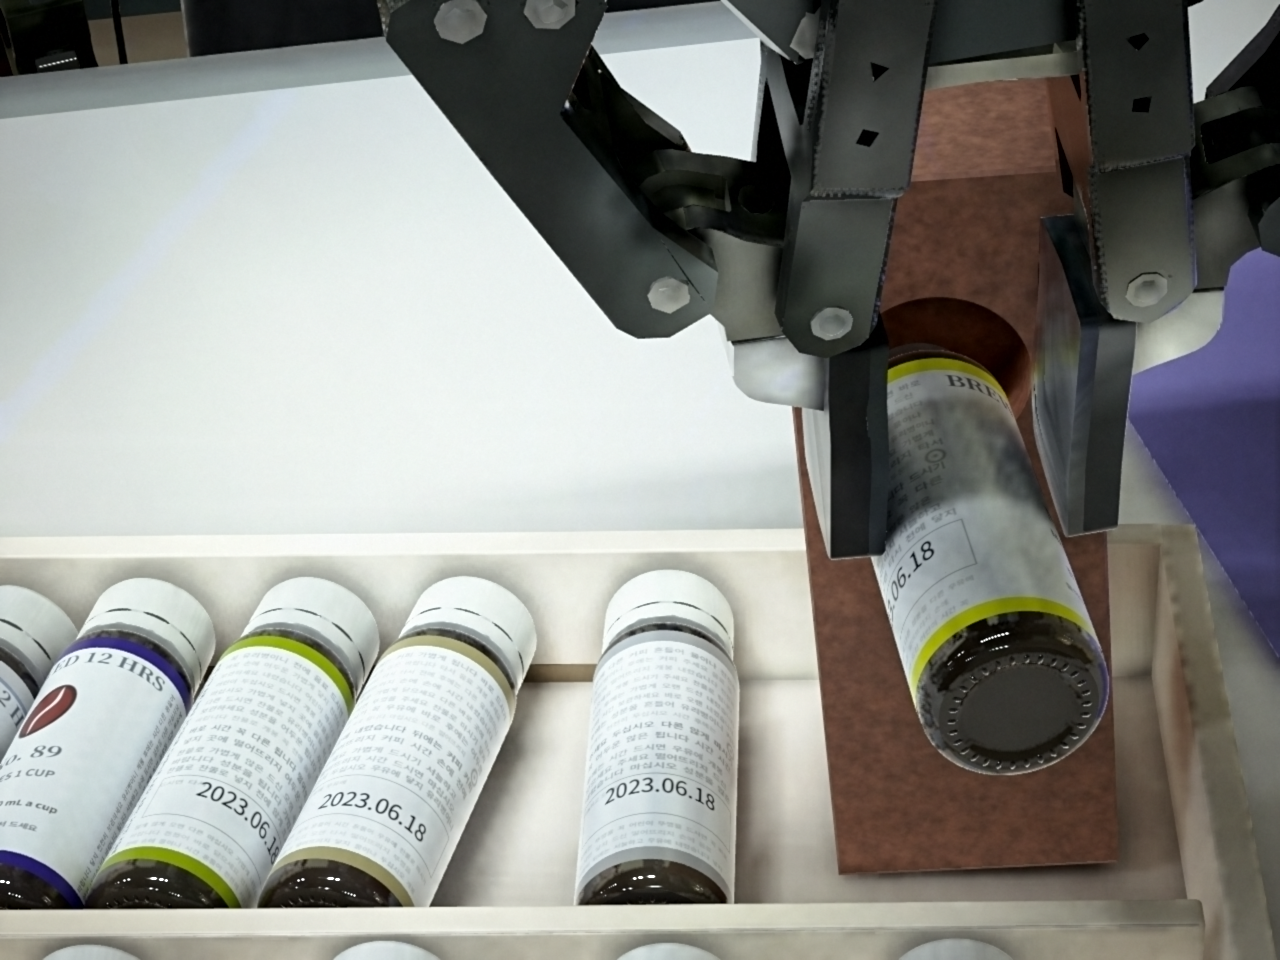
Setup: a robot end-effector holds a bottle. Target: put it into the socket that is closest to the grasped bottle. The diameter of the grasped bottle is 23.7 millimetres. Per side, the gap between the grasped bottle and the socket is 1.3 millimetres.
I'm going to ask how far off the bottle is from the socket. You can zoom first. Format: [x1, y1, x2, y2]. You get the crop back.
[590, 300, 1200, 910]
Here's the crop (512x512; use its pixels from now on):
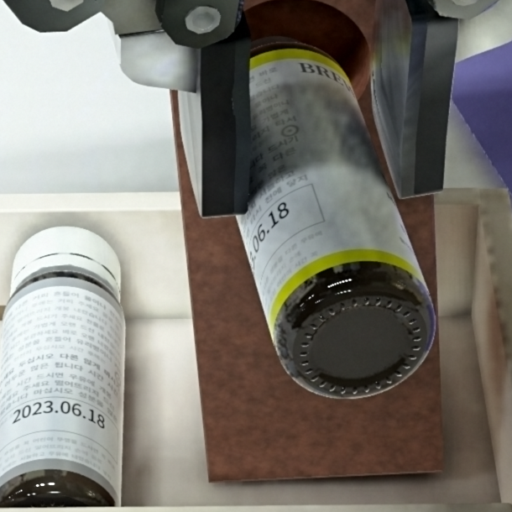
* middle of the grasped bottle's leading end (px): (270, 77)
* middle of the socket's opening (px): (291, 65)
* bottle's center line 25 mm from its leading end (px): (300, 166)
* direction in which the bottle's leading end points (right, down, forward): [-0.12, -0.58, 0.81]
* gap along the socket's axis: 6.0 mm
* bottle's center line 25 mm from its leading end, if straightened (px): (272, 164)
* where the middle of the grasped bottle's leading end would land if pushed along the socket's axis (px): (269, 57)

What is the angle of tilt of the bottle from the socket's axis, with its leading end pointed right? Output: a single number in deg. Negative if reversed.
-10

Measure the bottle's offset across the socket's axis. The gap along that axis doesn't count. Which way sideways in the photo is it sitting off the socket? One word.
left

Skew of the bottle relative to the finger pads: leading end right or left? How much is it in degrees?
0 deg

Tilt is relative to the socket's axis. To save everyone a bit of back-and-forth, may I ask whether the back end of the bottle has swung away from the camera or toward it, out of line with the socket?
Away
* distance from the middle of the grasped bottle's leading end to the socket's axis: 3.9 mm
